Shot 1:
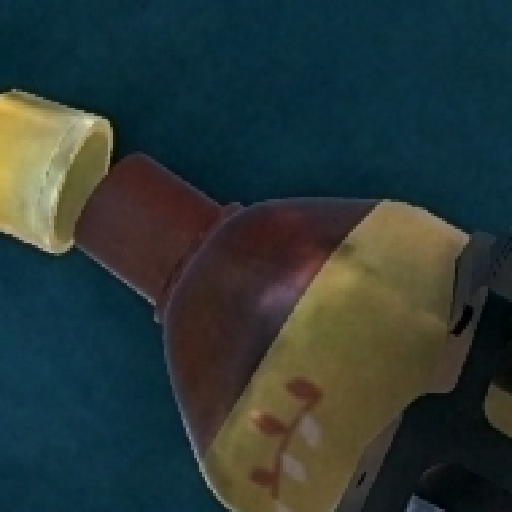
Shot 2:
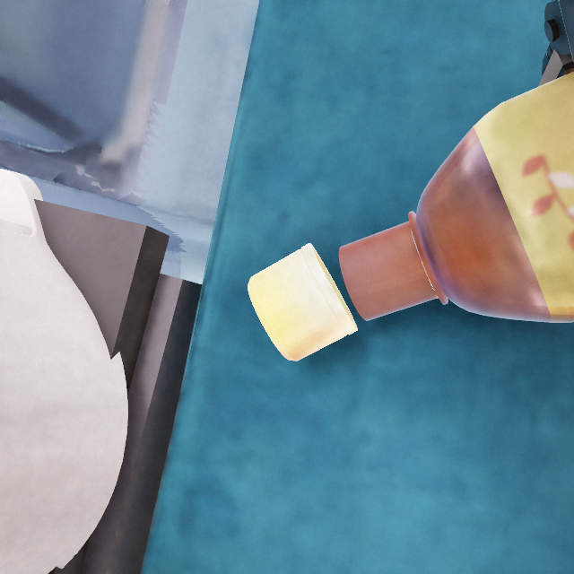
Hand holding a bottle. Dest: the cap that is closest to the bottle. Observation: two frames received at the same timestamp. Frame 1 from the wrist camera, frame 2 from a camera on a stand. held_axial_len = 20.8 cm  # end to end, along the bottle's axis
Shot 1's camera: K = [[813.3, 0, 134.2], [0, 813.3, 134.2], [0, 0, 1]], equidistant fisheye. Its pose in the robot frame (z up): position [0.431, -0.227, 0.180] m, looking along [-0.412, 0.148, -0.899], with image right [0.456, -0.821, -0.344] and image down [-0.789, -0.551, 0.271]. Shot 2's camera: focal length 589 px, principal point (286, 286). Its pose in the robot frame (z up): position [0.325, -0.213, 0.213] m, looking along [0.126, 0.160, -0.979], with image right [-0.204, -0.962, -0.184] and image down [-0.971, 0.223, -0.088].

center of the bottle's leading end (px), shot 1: (110, 200)
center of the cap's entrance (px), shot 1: (82, 187)
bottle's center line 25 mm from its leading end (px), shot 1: (204, 264)
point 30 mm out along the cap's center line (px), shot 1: (213, 234)
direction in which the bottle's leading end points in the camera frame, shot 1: [-0.78, -0.51, 0.36]
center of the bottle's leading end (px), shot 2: (354, 283)
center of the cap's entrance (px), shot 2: (333, 286)
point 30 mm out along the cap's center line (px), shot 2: (419, 239)
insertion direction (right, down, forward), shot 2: [-0.87, 0.48, 0.12]
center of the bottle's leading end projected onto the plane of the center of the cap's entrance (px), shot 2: (337, 292)
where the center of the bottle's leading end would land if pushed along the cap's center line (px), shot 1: (85, 191)

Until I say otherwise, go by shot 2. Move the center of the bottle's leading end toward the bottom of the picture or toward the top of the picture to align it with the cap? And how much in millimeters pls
2.4 mm up

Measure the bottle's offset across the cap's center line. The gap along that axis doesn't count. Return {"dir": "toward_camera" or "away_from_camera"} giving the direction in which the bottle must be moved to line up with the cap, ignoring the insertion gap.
{"dir": "toward_camera"}

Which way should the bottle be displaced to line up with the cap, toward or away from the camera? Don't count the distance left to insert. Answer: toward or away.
toward

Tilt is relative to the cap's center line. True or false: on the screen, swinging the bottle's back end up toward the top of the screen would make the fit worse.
False

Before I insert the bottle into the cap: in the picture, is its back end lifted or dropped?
Dropped

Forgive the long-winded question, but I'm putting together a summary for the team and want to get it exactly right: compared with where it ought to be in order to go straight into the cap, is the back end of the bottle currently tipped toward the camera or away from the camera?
Toward
